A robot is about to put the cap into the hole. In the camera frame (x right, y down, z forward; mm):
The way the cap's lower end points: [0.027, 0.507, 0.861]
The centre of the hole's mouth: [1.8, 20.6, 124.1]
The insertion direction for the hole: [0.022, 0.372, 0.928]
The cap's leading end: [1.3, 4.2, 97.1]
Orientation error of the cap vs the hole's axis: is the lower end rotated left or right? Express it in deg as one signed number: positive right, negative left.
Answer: 0

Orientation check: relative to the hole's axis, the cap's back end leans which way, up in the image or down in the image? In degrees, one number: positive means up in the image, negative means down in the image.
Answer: 9

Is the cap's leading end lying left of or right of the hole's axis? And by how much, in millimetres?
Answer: 0.1 mm right

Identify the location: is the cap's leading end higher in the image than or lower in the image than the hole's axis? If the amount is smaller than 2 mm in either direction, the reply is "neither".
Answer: Higher
